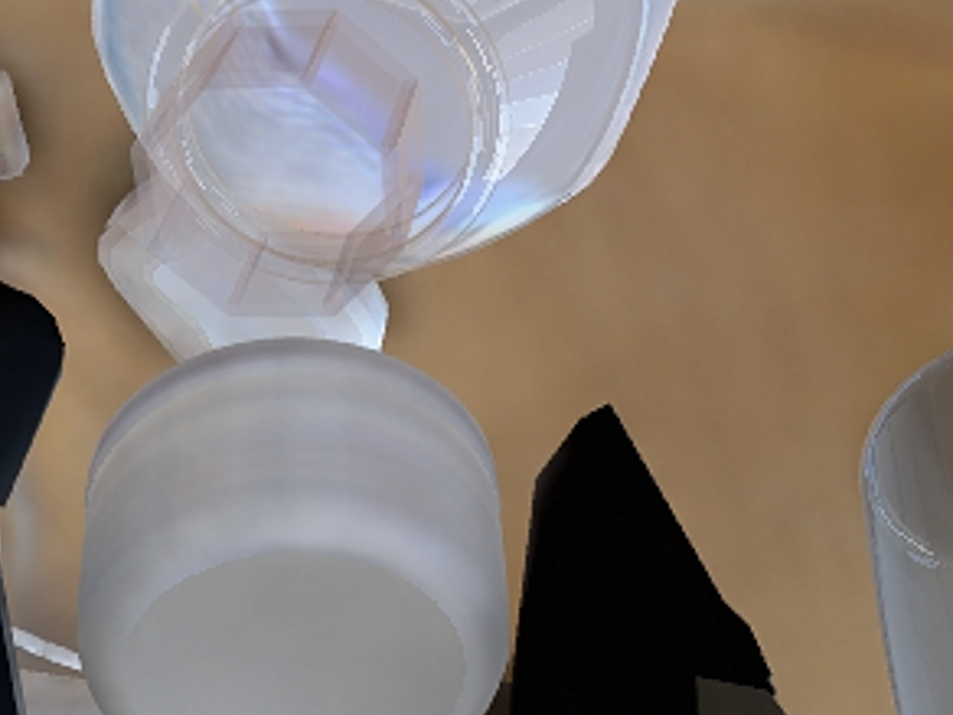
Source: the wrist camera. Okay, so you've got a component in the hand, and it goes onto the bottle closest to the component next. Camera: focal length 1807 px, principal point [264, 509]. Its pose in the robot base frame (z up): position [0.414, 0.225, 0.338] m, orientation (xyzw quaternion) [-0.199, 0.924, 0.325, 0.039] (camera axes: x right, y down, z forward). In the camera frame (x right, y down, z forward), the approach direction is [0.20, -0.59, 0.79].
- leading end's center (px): [291, 495]
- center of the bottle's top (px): [266, 200]
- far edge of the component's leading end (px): [233, 629]
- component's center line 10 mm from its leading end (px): [292, 593]
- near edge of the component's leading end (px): [359, 341]
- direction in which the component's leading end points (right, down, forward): [0.00, -0.68, 0.73]
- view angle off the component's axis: 43°
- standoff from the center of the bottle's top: 30.6 mm
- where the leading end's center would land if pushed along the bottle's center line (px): [358, 290]
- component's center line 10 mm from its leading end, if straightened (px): [264, 580]
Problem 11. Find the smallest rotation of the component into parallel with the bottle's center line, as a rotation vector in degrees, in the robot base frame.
[2, 13, 0]
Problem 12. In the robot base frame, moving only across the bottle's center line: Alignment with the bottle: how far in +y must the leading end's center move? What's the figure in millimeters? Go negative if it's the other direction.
-4.5
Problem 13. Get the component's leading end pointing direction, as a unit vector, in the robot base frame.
[0.22, -0.04, -0.97]
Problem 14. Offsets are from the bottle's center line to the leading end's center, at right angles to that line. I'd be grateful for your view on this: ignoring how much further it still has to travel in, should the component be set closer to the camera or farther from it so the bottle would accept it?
closer
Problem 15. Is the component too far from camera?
Yes
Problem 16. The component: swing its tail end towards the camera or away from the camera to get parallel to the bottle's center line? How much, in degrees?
3° towards
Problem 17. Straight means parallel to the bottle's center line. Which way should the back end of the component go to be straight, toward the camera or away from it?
Toward the camera, by 3°.
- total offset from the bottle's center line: 11.3 mm
